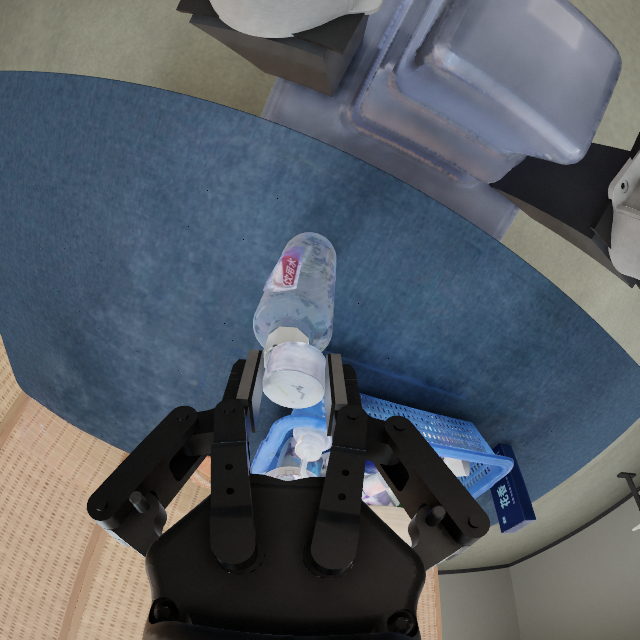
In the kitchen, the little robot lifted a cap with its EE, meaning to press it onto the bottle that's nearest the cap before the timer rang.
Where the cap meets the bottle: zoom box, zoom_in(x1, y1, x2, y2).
zoom_in(220, 290, 370, 440)
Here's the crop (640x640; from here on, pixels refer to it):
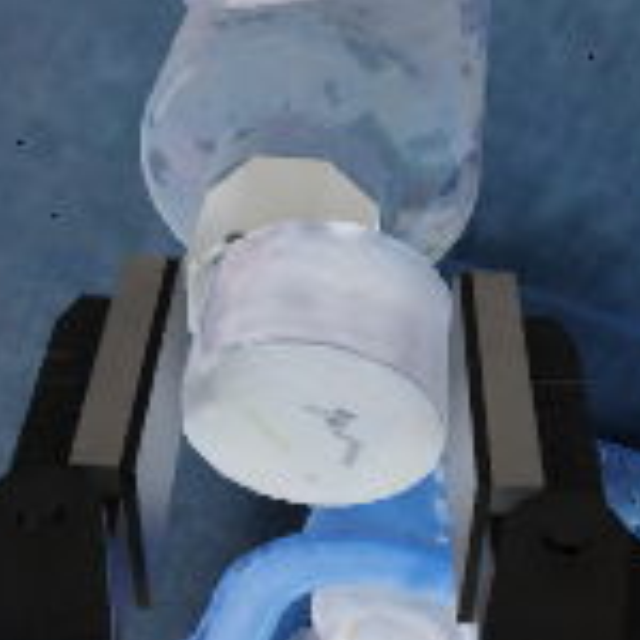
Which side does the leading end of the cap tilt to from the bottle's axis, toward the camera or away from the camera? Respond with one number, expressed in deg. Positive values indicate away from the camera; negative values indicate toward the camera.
-6
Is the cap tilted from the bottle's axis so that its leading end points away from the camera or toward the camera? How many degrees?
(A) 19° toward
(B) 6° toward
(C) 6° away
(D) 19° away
B
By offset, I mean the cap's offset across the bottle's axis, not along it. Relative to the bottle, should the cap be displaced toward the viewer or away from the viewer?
Away from the viewer
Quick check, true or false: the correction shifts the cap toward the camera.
False
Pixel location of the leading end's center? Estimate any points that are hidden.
(330, 305)
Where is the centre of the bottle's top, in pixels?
(272, 307)
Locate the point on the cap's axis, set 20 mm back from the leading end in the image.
(311, 424)
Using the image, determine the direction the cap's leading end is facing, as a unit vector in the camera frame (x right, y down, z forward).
[0.07, -0.64, 0.77]
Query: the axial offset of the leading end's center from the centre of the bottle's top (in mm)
5.0 mm
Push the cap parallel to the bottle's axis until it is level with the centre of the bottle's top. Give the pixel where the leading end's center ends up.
(335, 280)
